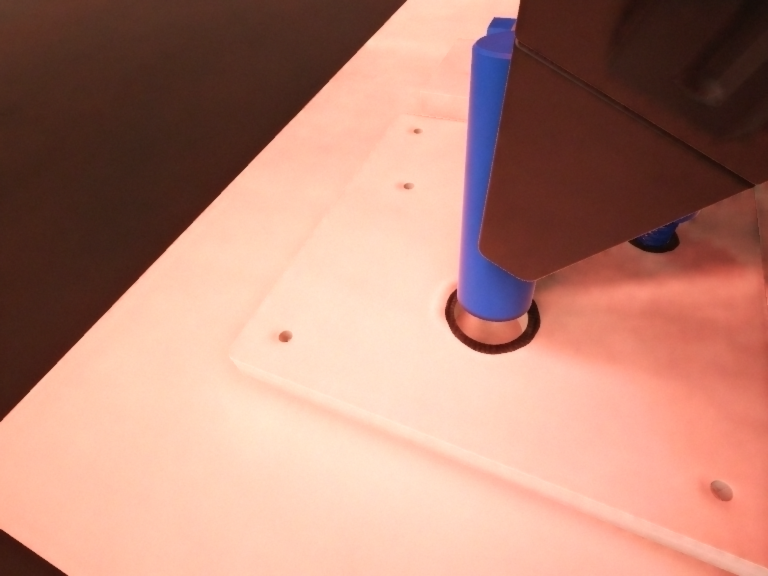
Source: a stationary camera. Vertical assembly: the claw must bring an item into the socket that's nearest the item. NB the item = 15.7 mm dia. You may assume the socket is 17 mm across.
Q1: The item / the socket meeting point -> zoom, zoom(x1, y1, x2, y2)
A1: zoom(370, 250, 540, 420)
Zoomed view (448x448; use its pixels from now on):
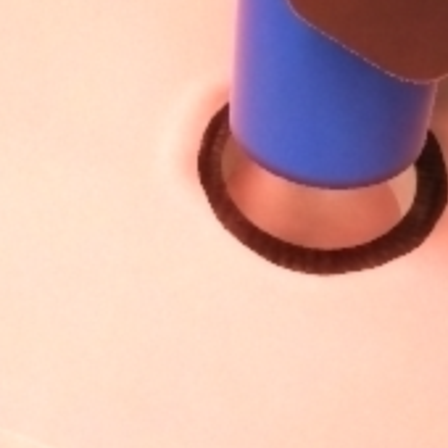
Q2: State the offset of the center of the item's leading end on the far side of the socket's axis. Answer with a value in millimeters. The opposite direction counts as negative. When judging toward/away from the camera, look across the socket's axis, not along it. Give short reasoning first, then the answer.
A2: Bottom at [325, 125], socket at [318, 166]
Gap along the axis ≈ 8.7 mm
Pushed straight in, it lands at [314, 183]
Its miss has a component of 18.1 px closer to the camera
Scale that way ≈ 9.21 px/mm
Offset = 18.1 / 9.21 = 2.0 mm
=> -2.0
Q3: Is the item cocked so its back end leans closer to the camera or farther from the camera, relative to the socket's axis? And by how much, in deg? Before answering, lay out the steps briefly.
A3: If it were straight, the item would be seen about 37° from end-on
It's seen about 48° from end-on
Its back end leans 48 - 37 = 11° farther from the camera, so its bottom points closer to the camera
=> 11 deg farther
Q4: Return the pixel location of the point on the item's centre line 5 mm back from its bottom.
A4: [331, 79]
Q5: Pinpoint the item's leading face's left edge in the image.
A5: [230, 110]
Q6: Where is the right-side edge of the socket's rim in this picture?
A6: [418, 185]
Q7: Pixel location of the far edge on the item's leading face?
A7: [337, 65]
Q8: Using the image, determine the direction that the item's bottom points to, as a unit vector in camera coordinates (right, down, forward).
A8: [0.07, 0.75, 0.66]
